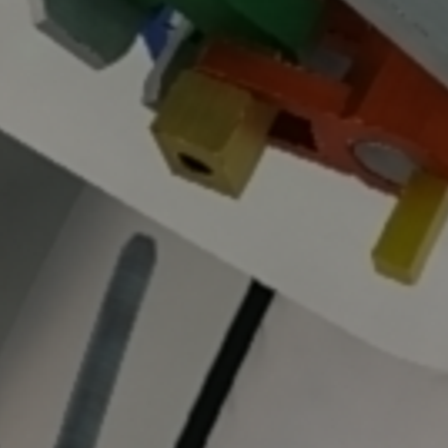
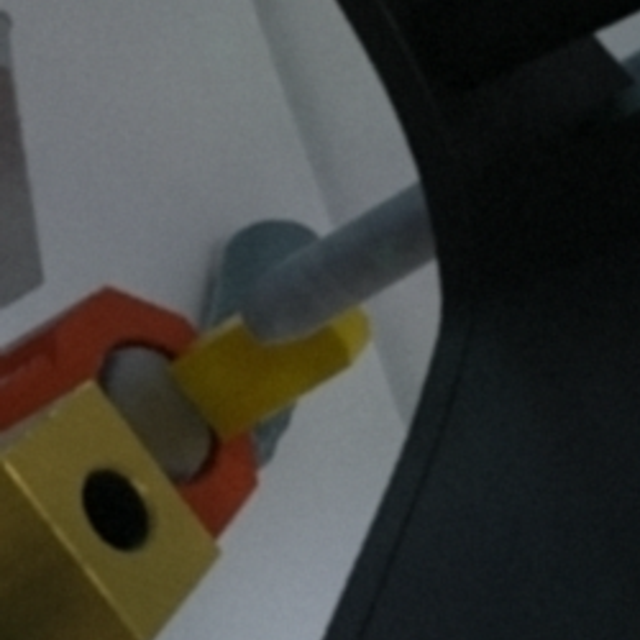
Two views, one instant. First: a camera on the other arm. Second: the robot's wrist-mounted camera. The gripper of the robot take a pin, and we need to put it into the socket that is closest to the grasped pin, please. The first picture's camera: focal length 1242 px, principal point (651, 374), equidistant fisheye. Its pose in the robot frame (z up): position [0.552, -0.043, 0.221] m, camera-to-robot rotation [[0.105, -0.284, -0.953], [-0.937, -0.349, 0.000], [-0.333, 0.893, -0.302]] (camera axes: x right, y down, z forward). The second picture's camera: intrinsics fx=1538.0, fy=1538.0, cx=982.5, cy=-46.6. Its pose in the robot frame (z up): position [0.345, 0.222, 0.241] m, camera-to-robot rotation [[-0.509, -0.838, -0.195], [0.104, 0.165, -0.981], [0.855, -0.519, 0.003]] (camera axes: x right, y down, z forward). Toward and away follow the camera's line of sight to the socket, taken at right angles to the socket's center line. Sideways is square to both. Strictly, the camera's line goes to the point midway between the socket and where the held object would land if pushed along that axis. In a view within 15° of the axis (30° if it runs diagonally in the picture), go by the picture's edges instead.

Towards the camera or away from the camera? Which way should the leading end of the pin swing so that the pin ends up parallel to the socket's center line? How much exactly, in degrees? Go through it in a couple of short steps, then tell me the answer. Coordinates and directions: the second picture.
If it were straight, the pin would be seen about 62° from end-on
It's seen about 70° from end-on
Its rear end leans 70 - 62 = 8° away from the camera, so its leading end points towards the camera
So: Away, 8°
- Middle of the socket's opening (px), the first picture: (194, 165)
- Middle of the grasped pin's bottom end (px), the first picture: (145, 237)
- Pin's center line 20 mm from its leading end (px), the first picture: (114, 326)
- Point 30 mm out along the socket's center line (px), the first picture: (132, 284)
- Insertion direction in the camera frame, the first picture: [0.33, -0.89, 0.30]
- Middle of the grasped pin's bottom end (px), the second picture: (252, 323)
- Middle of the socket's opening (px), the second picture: (119, 508)
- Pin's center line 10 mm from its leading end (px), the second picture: (340, 271)
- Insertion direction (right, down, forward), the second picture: [-0.85, 0.52, 0.00]
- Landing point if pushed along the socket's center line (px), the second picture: (72, 433)
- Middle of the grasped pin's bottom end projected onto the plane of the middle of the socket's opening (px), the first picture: (191, 149)
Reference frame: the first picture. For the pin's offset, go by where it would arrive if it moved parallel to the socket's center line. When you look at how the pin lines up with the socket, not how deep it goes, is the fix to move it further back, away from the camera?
Yes
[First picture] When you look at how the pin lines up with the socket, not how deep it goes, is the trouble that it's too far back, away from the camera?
No
